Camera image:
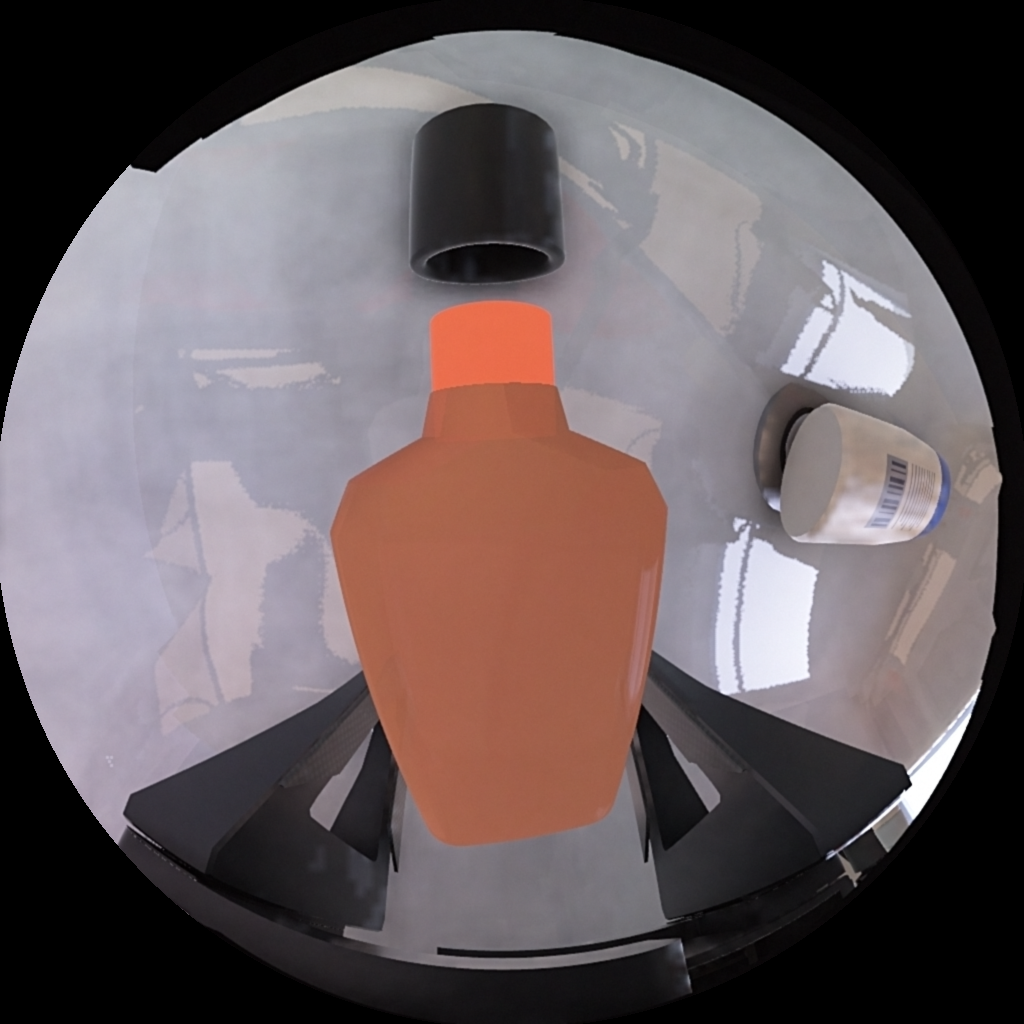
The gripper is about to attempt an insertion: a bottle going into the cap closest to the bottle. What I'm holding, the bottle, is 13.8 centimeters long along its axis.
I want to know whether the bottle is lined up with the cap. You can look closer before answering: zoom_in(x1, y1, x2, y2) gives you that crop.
zoom_in(230, 150, 780, 700)
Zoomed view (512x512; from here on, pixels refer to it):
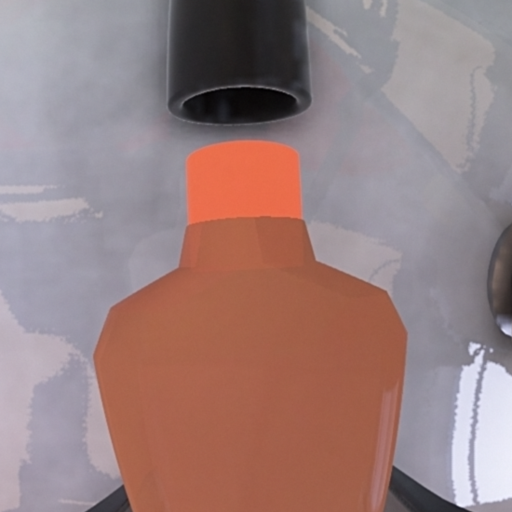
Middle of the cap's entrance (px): (239, 108)
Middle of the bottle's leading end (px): (242, 158)
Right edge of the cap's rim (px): (297, 107)
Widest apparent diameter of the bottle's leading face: 112 px
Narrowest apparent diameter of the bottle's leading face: 32 px
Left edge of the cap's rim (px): (182, 112)
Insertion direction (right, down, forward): [-0.03, -0.93, -0.36]
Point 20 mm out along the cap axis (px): (242, 195)

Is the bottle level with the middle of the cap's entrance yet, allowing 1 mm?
No
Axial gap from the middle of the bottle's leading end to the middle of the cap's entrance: 12.2 mm
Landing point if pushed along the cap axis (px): (240, 104)
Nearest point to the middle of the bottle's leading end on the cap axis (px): (241, 160)
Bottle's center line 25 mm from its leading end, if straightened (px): (247, 275)

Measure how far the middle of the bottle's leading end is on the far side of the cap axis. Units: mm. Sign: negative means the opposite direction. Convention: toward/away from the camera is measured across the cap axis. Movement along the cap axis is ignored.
-2.2

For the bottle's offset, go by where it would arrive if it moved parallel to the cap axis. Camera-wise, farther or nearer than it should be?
Nearer

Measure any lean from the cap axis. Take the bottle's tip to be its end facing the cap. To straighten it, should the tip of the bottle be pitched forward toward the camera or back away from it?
The tip should be pitched forward toward the camera.

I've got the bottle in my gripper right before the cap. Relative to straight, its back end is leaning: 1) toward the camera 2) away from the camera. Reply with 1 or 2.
1

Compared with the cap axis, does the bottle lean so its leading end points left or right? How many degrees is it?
0 degrees
